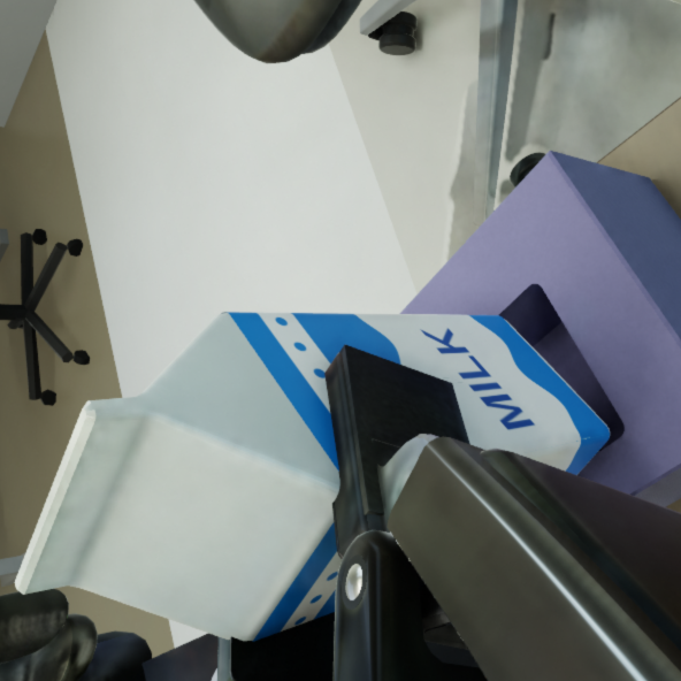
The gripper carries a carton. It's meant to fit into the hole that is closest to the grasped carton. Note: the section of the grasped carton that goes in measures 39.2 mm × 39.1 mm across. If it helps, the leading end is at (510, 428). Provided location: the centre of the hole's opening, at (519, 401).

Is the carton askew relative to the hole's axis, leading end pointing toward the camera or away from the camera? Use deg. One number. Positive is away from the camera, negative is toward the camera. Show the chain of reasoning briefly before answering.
If it were straight, the carton would be seen about 38° from end-on
It's seen about 35° from end-on
Its tail end leans 38 - 35 = 3° toward the camera, so its leading end points away from the camera
=> 3

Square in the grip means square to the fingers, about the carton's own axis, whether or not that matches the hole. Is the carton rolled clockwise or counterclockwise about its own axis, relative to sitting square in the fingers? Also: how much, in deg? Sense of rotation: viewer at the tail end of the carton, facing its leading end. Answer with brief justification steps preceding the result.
Across its leading end, its midline runs from (461, 373) to (565, 490)
Square in the fingers, that would run from (464, 369) to (561, 494)
So it's rolled about 4° counterclockwise
=> Counterclockwise, 4 degrees

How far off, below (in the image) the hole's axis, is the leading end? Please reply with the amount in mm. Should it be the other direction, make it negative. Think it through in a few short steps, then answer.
Leading end at (510, 428), hole at (519, 401)
Gap along the axis ≈ 5.5 mm
Pushed straight in, it lands at (525, 427)
Its miss has a component of 26.0 px down in the image
Scale that way ≈ 4.23 px/mm
Offset = 26.0 / 4.23 = 6.1 mm
=> 6.1

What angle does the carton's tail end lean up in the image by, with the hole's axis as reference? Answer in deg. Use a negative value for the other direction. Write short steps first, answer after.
Leading end at (510, 428)
50 mm back along its center line: (355, 455)
If it were straight, that would be at (344, 449)
The difference has a component of 6.7 px down in the image
At about 5.38 px/mm, that's 6.7 / 5.38 = 1.2 mm
Its tail end leans asin(1.2 / 50) = 1° that way, so its leading end points up in the image
=> -1

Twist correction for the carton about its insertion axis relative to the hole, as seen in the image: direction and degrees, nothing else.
clockwise 13°

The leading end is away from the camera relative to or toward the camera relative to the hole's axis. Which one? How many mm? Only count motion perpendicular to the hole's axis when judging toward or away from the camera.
Toward, 0.9 mm

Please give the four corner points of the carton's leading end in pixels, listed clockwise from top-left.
(504, 314), (619, 432), (517, 543), (423, 426)

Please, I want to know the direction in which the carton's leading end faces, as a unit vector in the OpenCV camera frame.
[0.71, -0.04, 0.70]

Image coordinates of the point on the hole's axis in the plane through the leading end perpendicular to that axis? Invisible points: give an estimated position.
(504, 402)
